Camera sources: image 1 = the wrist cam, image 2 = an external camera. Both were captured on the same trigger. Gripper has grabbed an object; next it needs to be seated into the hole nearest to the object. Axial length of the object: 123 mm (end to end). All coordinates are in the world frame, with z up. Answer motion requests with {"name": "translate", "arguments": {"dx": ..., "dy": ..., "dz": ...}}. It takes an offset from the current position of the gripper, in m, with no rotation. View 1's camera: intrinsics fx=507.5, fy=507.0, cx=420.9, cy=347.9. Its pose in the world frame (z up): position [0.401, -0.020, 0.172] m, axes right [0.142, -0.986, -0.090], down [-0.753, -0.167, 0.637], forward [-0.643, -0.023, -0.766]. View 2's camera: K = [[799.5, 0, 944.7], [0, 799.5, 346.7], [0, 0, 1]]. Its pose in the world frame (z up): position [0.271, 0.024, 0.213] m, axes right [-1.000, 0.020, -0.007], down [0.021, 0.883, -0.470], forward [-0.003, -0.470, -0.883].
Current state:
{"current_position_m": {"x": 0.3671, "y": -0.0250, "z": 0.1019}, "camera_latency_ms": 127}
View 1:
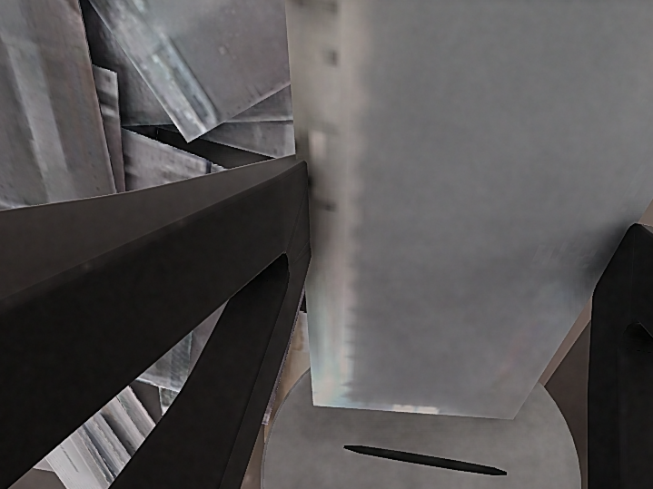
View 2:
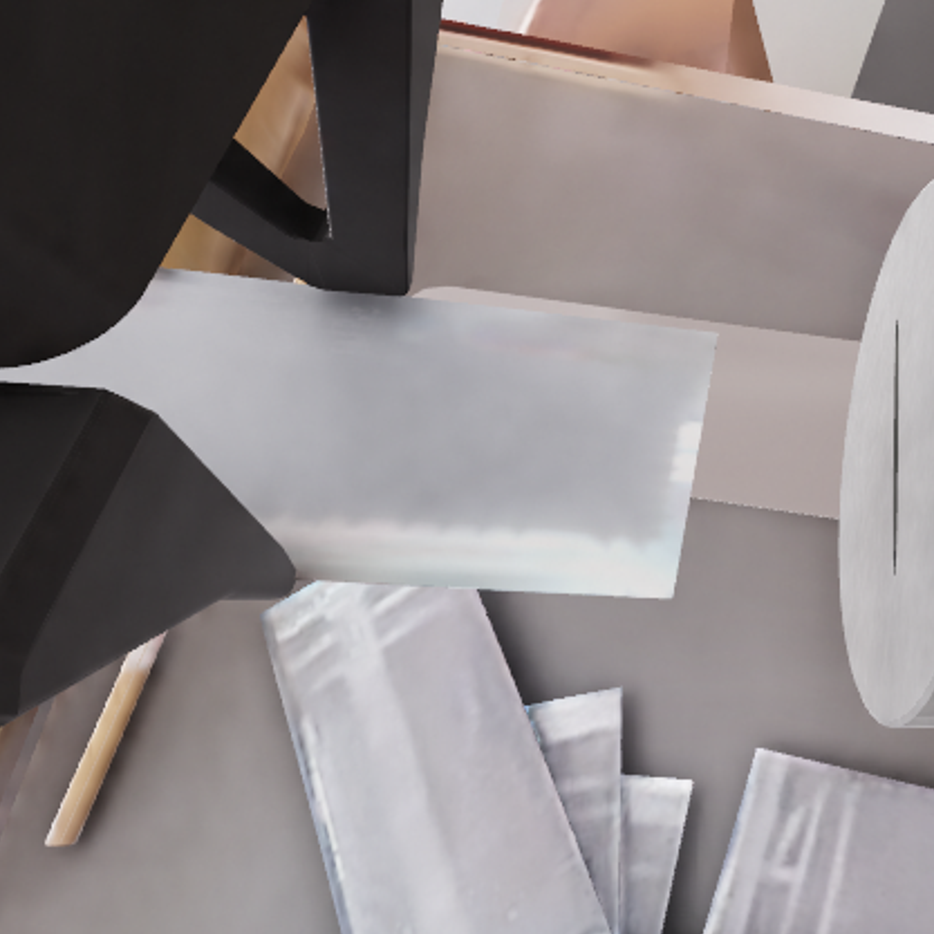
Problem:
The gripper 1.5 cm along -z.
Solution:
{"name": "translate", "arguments": {"dx": 0.0000, "dy": 0.0000, "dz": -0.0150}}
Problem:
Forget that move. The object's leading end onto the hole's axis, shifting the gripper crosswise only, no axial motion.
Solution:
{"name": "translate", "arguments": {"dx": -0.0001, "dy": -0.0063, "dz": 0.0003}}
